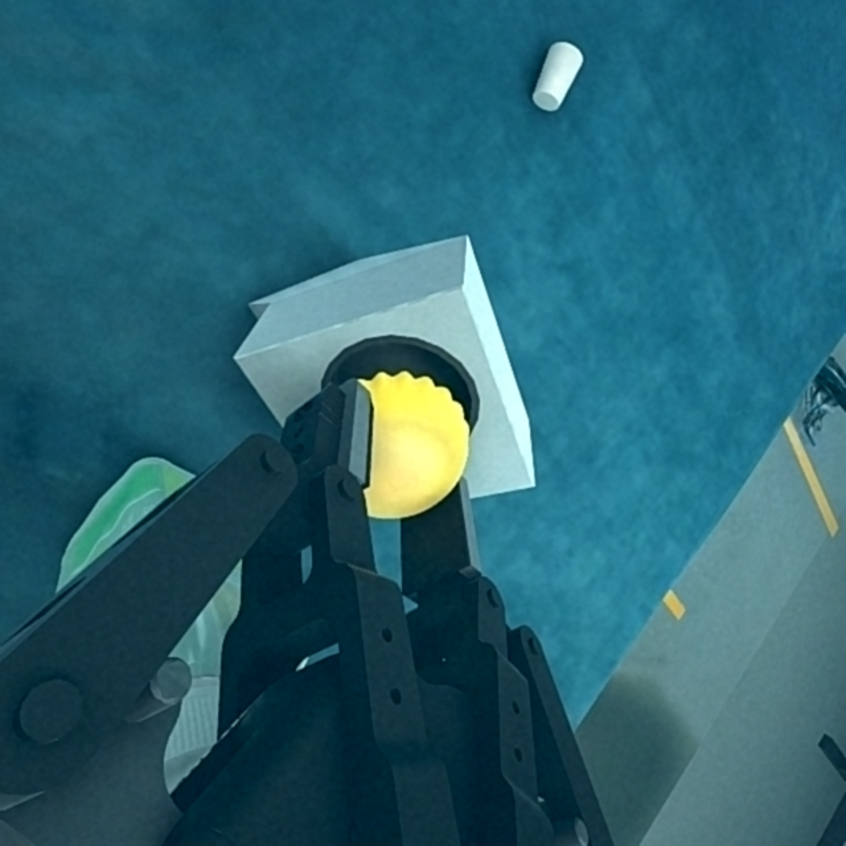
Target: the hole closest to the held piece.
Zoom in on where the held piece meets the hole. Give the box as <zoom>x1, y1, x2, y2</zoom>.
<zoom>200, 240, 500, 540</zoom>
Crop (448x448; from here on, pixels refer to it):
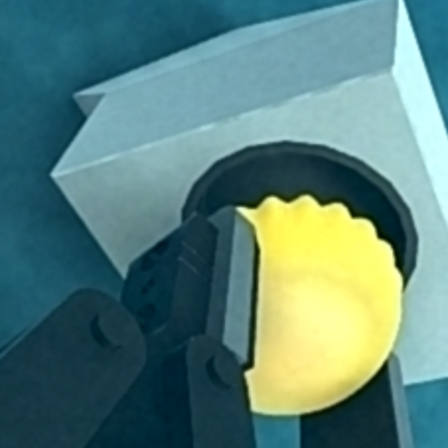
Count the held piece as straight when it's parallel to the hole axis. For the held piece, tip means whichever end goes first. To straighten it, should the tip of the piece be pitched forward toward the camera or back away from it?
The tip should be pitched forward toward the camera.
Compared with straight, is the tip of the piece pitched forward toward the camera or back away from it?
The tip is pitched back away from the camera.
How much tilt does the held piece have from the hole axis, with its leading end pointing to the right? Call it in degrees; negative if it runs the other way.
-15
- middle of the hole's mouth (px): (298, 245)
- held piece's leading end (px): (284, 290)
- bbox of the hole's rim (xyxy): [191, 153, 405, 323]
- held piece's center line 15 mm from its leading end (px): (295, 332)
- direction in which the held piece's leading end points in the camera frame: [-0.19, -0.53, 0.83]
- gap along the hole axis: 15.0 mm
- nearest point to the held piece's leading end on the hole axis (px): (289, 290)
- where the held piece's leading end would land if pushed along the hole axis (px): (293, 245)
